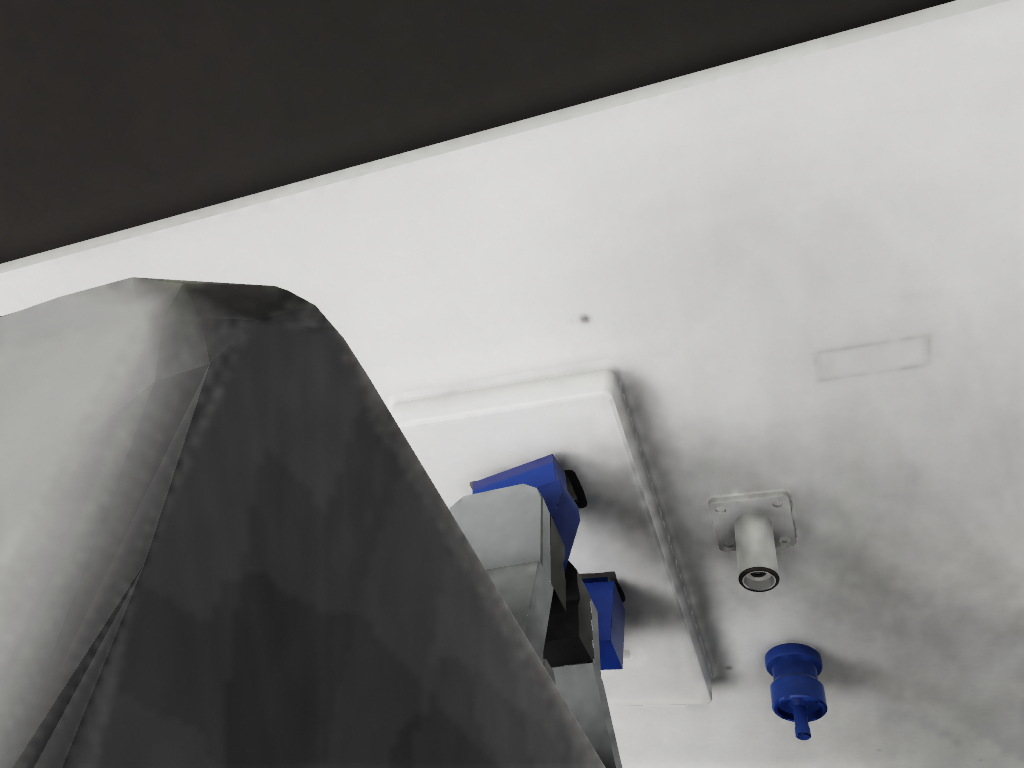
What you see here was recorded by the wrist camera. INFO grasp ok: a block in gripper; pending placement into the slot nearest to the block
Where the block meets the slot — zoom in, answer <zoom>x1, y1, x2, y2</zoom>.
<zoom>380, 320, 620, 560</zoom>
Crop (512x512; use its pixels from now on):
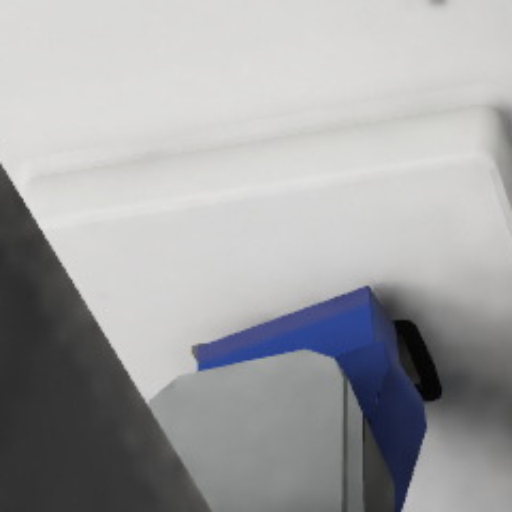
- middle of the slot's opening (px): (318, 372)
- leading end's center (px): (295, 336)
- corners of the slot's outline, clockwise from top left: (213, 355), (401, 332), (424, 389), (240, 409)
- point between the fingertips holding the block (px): (314, 478)
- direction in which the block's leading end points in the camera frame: [-0.04, -0.65, 0.76]
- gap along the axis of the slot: 3.0 mm
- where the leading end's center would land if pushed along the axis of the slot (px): (300, 314)
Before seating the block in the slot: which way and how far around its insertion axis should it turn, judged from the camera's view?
clockwise 7°
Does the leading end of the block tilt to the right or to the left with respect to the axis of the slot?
left
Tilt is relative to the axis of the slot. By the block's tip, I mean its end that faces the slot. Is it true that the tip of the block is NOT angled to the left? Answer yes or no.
no
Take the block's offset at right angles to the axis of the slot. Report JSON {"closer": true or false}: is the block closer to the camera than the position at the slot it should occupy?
{"closer": true}
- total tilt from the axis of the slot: 11°
